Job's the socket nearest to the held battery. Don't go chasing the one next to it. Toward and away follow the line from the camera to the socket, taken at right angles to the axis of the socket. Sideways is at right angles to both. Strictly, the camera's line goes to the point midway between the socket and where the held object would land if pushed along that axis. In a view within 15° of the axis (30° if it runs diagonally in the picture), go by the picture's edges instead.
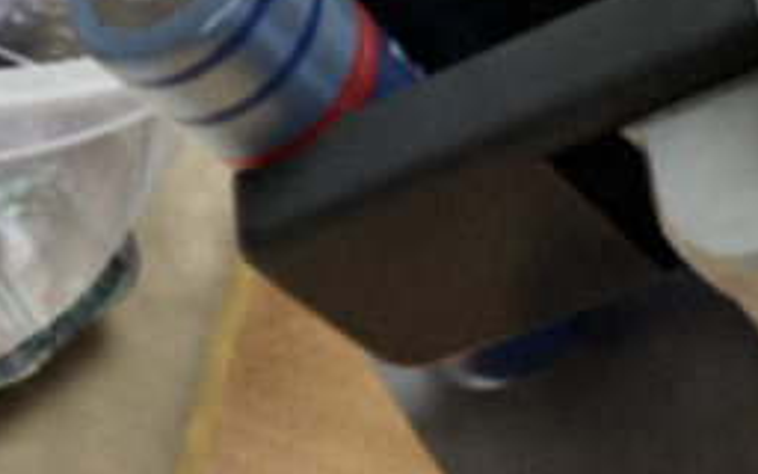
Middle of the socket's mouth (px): (500, 298)
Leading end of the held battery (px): (518, 300)
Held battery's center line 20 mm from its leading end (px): (392, 183)
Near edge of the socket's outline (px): (563, 331)
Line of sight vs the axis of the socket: 44 degrees
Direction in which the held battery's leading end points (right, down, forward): [0.51, 0.38, 0.77]
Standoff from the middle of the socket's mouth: 2.5 mm
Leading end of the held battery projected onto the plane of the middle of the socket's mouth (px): (537, 311)
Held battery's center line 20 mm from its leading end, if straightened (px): (344, 209)

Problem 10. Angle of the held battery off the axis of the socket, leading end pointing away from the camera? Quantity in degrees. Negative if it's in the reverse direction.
8

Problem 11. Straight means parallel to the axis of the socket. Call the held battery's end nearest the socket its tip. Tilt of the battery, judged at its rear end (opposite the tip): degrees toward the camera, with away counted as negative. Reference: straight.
8°

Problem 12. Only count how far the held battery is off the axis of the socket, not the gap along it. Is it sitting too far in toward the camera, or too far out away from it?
Too far in toward the camera

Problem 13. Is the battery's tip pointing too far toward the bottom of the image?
Yes

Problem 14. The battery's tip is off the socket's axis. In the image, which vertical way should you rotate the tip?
Up
